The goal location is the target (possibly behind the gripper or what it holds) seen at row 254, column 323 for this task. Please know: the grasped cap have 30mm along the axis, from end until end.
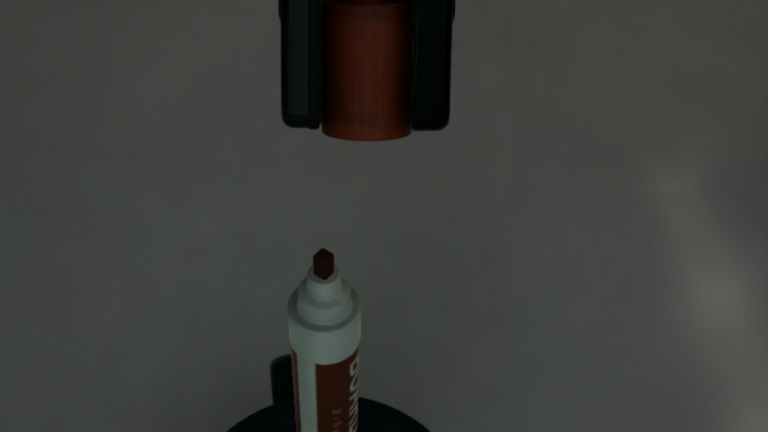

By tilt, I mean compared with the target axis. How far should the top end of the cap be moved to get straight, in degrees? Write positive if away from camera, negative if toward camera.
-26°
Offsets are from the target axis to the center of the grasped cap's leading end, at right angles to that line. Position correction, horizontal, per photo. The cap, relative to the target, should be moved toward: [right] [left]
Left
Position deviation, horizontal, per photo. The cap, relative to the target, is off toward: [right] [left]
Right
